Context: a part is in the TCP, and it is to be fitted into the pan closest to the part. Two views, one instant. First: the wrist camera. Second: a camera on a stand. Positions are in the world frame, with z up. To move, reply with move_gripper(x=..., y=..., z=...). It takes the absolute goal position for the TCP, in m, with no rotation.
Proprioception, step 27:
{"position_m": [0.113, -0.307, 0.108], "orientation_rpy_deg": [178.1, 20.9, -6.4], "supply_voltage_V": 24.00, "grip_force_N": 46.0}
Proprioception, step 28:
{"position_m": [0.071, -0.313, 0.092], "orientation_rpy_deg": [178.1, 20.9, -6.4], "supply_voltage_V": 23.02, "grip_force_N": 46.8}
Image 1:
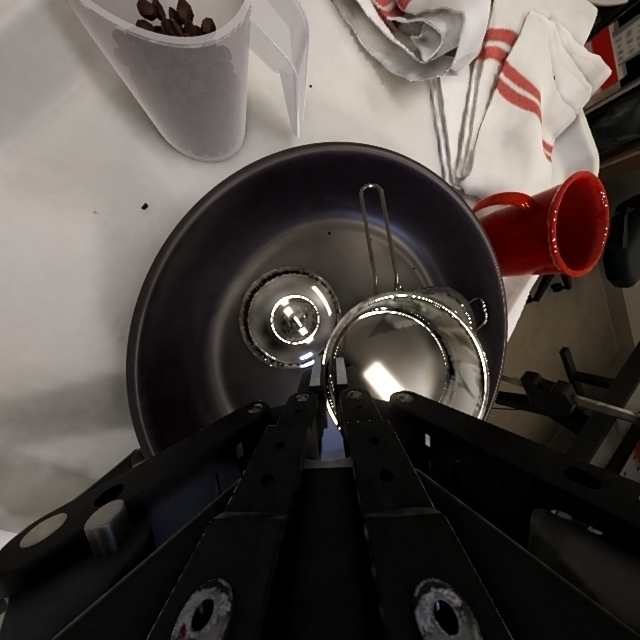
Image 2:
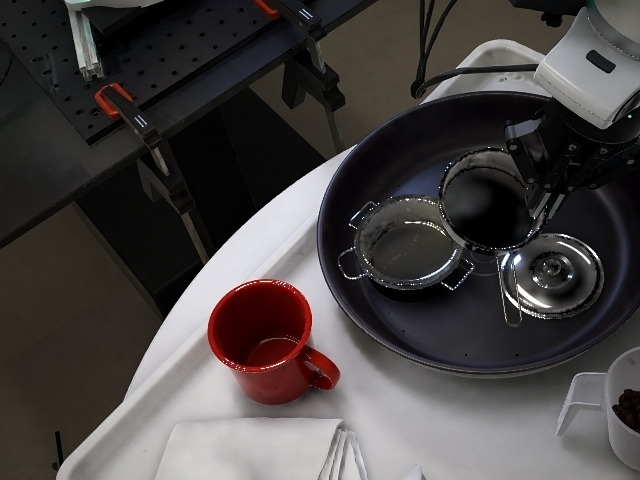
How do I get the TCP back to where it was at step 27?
move_gripper(x=0.113, y=-0.307, z=0.108)
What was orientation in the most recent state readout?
[178.1, 20.9, -6.4]
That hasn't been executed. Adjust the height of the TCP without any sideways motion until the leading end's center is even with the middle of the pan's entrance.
move_gripper(x=0.071, y=-0.313, z=0.074)
